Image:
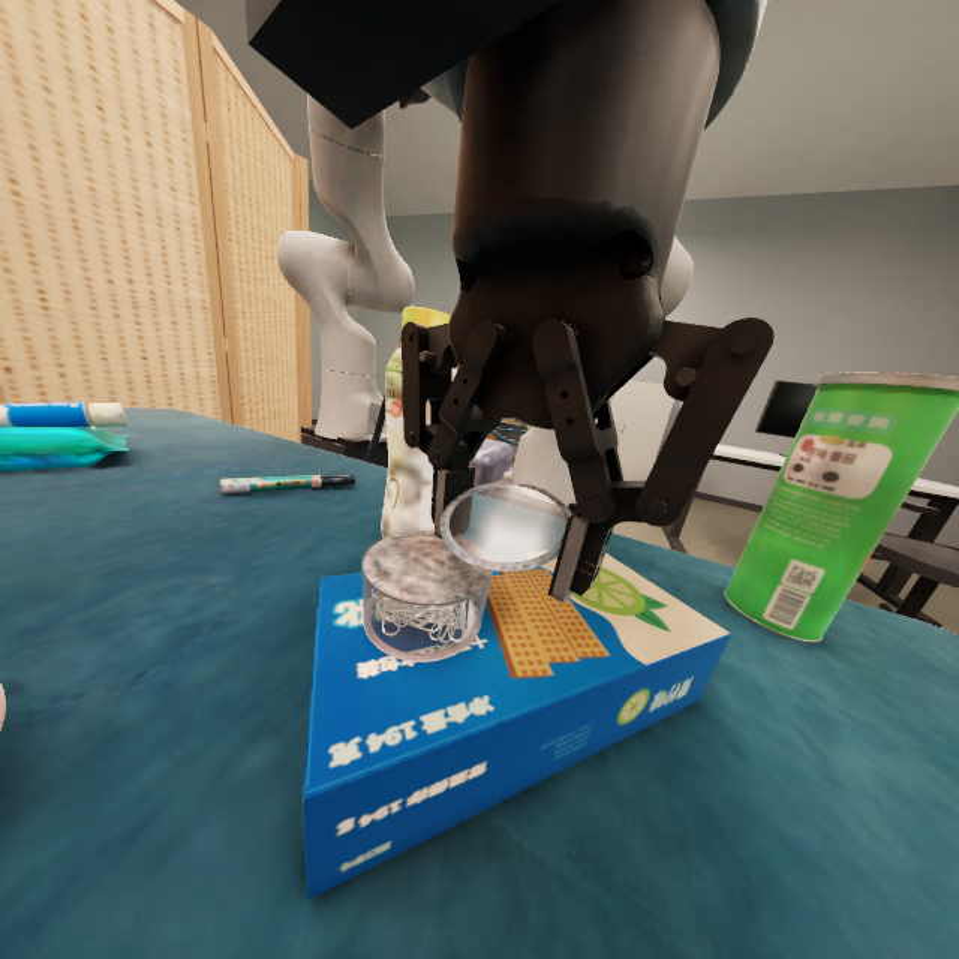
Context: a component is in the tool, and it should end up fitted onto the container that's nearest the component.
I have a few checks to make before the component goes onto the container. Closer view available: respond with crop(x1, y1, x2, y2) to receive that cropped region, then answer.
crop(290, 360, 750, 820)
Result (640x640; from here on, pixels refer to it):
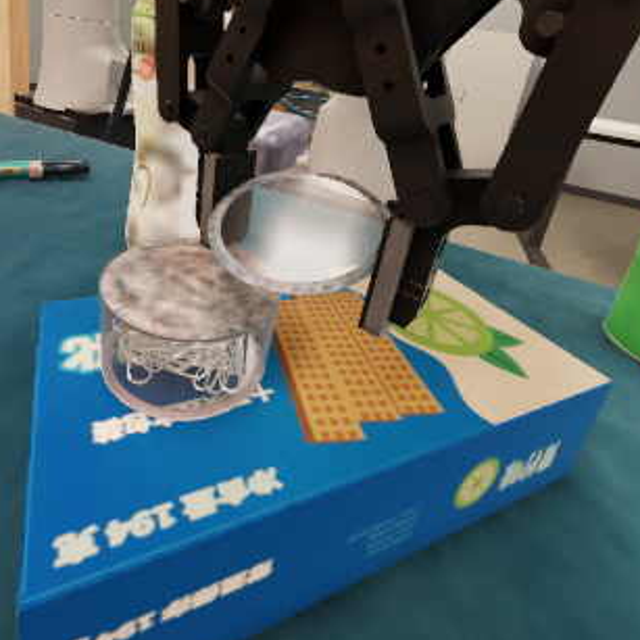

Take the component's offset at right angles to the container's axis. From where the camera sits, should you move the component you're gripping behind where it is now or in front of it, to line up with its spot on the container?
In front

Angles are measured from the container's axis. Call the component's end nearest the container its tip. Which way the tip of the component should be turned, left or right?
It should be turned to the left.

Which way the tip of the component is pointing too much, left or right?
It points too much to the right.

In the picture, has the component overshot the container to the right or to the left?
It has overshot to the right.

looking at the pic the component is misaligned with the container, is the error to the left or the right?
to the right

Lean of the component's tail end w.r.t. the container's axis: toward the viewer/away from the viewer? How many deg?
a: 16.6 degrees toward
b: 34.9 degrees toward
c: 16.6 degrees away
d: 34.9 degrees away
a

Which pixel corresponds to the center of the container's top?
(194, 278)

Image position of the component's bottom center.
(299, 233)

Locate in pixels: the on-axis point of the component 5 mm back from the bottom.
(299, 222)

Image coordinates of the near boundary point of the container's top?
(171, 340)

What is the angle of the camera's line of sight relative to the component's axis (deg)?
47.9 degrees

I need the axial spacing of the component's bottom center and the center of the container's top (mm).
16.8 mm

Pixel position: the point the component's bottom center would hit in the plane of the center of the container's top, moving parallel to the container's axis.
(291, 276)

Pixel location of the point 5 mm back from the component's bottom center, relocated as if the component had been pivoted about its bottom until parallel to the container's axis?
(302, 220)
